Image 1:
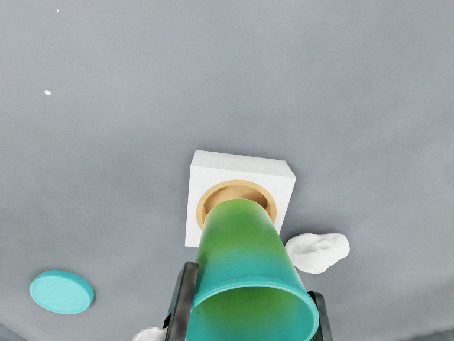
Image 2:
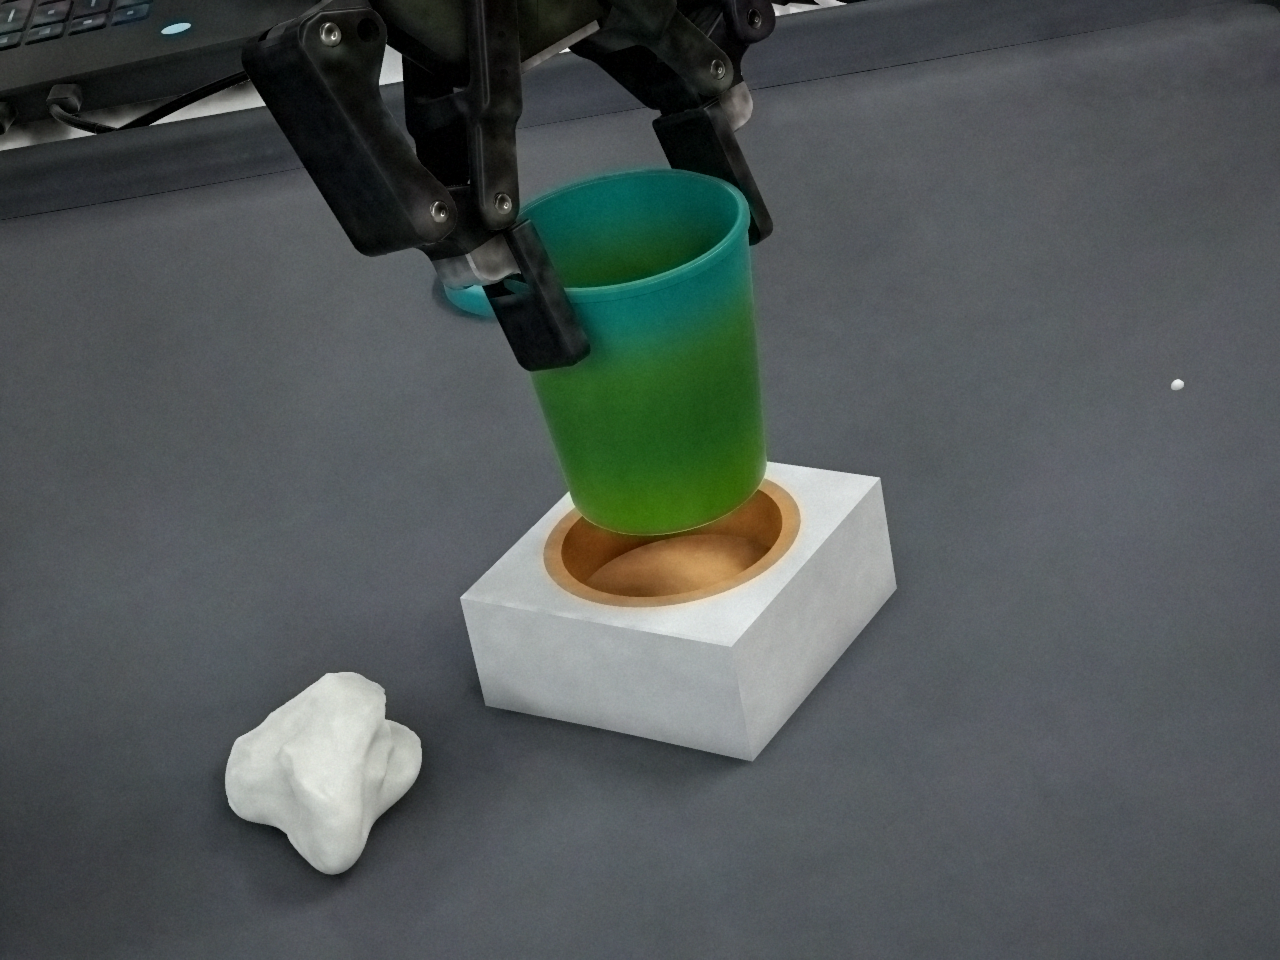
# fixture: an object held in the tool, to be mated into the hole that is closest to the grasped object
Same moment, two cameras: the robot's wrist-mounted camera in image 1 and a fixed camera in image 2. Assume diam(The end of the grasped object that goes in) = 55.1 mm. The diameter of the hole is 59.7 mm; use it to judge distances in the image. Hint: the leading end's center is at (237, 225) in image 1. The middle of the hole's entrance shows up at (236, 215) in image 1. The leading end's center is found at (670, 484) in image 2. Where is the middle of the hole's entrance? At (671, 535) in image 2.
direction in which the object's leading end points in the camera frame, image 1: [-0.03, -0.43, 0.90]
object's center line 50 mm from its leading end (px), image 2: (636, 319)
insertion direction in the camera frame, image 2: [0.17, 0.85, 0.49]
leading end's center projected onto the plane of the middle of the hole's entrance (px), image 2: (680, 535)
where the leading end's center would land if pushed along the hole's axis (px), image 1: (236, 213)
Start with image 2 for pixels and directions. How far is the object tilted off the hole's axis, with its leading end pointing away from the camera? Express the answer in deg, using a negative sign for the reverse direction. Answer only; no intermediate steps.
1
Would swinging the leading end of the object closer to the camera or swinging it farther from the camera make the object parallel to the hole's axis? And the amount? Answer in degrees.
closer, 1°
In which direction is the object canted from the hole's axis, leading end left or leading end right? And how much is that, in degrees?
right, 1°
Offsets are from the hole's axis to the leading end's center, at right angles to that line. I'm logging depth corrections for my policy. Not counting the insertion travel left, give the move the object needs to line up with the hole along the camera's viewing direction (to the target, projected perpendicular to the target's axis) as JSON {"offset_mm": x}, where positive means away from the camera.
{"offset_mm": 1}
